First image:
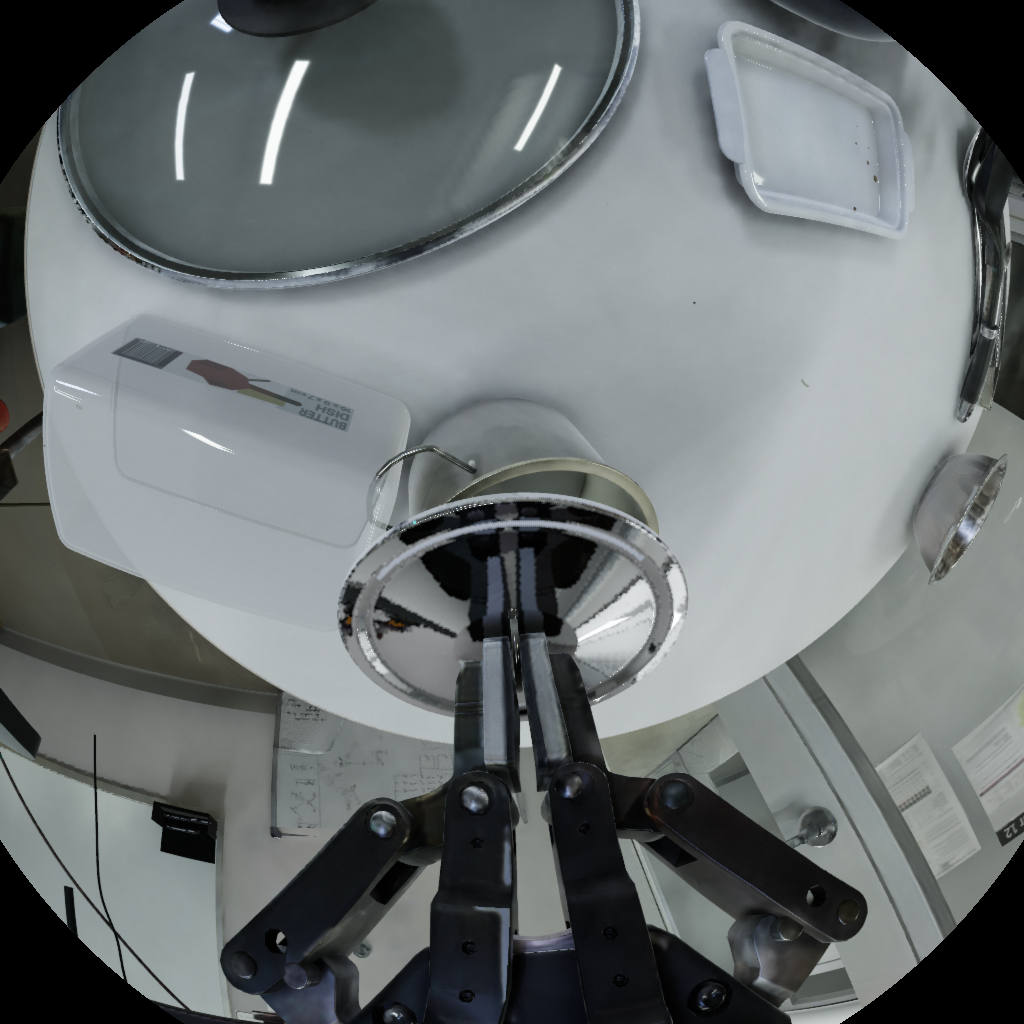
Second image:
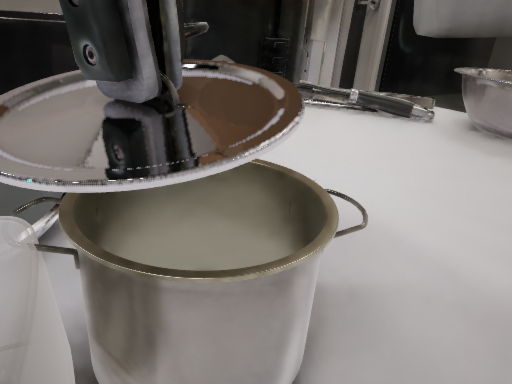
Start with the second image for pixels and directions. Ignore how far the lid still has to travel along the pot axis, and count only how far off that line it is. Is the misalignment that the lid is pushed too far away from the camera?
No
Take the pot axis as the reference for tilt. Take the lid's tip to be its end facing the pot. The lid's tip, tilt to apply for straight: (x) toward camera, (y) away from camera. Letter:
x
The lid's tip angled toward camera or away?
away
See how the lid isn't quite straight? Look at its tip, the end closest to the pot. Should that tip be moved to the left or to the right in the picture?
Left
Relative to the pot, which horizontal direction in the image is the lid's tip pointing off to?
Right
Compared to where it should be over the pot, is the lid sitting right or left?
left
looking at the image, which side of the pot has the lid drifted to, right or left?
left
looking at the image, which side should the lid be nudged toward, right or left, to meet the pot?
right
